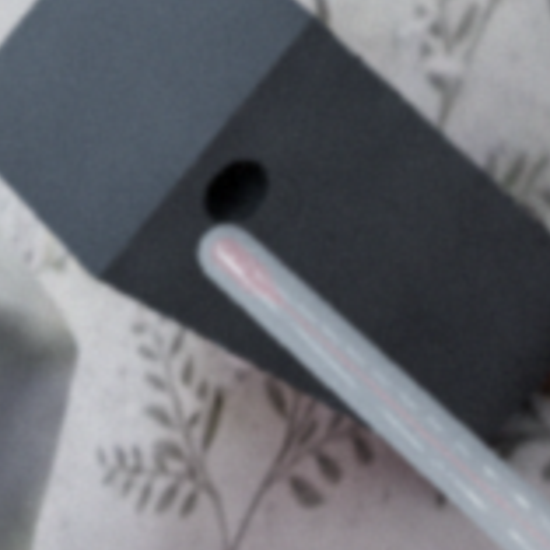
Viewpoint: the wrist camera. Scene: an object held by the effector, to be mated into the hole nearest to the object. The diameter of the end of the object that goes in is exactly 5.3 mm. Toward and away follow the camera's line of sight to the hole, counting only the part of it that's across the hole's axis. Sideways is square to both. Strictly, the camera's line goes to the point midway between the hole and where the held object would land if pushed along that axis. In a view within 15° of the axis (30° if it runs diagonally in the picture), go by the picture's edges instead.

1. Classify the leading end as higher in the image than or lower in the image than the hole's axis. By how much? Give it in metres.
lower, 0.0047 m
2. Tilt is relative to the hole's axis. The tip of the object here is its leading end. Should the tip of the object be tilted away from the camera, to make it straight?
Yes
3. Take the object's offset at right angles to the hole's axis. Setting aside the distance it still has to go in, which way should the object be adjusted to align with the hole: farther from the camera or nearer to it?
Farther
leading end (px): [211, 239]
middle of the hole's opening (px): [236, 192]
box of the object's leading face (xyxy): [189, 216, 232, 261]
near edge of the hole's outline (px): [217, 172]
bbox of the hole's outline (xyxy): [204, 160, 268, 224]
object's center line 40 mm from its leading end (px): [499, 501]
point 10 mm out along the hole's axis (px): [296, 249]
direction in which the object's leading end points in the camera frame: [-0.70, -0.60, 0.39]
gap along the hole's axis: 0.0034 m
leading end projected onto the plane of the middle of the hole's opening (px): [191, 219]
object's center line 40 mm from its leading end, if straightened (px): [475, 503]
